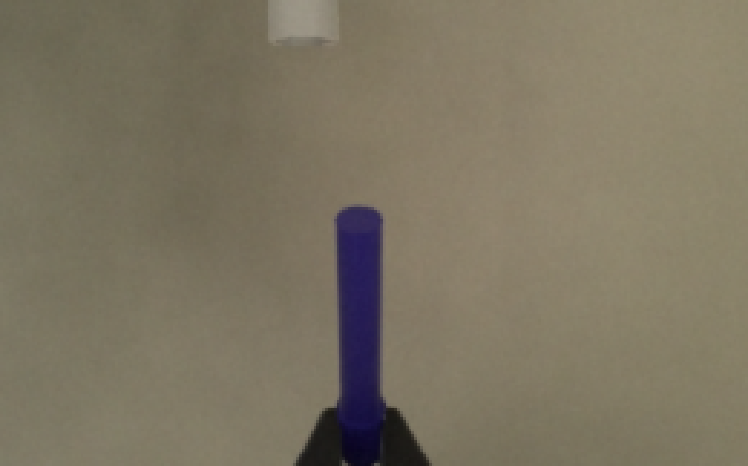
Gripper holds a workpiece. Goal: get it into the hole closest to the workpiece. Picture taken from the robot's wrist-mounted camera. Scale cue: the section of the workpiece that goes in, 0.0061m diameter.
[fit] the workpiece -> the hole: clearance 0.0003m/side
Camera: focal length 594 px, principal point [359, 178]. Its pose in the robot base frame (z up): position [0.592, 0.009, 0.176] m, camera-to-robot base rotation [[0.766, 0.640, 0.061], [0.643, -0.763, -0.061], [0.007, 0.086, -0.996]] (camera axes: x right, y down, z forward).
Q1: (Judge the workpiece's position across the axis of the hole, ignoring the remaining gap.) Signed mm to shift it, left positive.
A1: 6.1 mm
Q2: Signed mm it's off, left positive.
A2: -6.1 mm
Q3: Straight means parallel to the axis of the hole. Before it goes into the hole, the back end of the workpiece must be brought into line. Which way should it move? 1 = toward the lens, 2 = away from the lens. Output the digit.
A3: 1
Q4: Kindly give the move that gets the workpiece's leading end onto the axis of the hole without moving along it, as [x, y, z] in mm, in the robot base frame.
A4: [-4.5, -3.9, 2.9]
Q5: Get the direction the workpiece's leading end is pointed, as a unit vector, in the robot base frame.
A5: [-0.58, 0.67, 0.46]
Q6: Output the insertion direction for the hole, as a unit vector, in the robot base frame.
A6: [-0.66, 0.75, -0.01]
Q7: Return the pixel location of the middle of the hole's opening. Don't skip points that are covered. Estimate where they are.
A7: [303, 42]
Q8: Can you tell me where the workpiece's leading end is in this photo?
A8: [358, 219]
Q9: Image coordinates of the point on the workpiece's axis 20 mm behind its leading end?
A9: [359, 332]
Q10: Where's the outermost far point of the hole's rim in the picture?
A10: [305, 46]
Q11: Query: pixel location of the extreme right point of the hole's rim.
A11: [332, 41]
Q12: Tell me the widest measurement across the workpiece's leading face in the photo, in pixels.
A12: 48
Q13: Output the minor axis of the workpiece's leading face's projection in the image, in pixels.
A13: 28
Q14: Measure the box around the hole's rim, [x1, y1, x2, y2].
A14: [274, 37, 332, 46]
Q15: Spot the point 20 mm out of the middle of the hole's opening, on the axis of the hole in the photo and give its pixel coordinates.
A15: [308, 210]
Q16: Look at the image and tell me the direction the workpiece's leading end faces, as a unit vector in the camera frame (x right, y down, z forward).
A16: [-0.01, -0.85, -0.53]
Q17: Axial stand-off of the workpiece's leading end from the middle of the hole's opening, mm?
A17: 21.6 mm
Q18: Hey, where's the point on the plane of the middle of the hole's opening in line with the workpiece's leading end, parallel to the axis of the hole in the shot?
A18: [354, 44]
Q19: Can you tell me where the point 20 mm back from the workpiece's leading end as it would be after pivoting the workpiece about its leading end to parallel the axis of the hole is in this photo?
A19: [361, 374]
